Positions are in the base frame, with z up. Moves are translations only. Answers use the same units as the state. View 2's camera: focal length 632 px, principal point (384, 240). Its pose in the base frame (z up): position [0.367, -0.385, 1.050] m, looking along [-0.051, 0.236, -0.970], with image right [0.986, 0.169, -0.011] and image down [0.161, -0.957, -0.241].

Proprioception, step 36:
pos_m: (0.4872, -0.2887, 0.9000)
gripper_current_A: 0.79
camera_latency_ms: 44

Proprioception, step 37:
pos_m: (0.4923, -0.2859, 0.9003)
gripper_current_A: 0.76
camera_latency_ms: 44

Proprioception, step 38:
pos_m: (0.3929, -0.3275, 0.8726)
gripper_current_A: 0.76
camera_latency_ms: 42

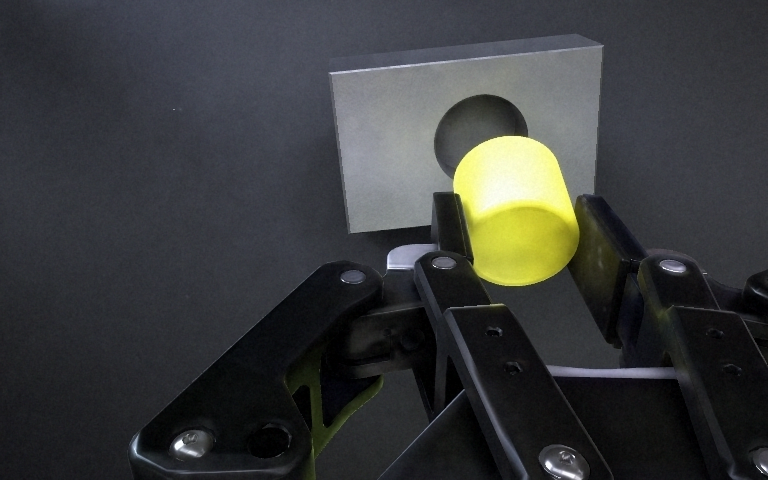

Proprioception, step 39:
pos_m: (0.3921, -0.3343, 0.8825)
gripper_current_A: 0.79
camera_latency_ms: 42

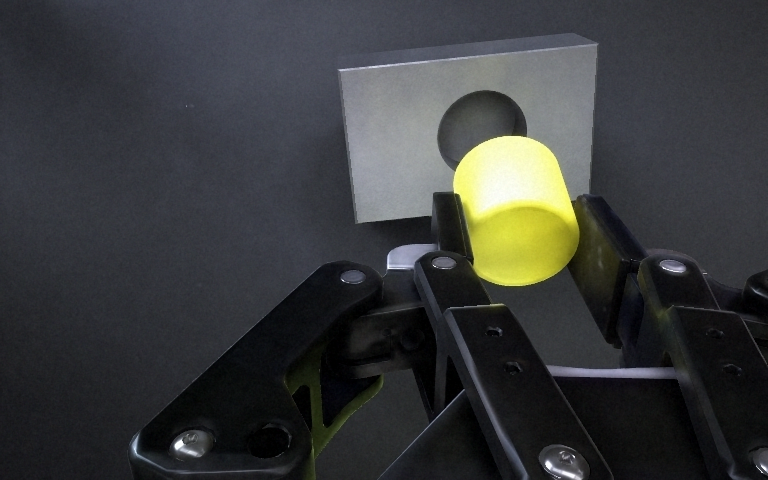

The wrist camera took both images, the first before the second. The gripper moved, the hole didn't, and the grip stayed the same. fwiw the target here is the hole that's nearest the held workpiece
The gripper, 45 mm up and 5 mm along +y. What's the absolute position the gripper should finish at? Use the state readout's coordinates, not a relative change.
(0.3921, -0.3293, 0.9275)

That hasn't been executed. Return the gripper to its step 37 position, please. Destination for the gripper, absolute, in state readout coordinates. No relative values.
(0.4923, -0.2859, 0.9003)

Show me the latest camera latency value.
42 ms
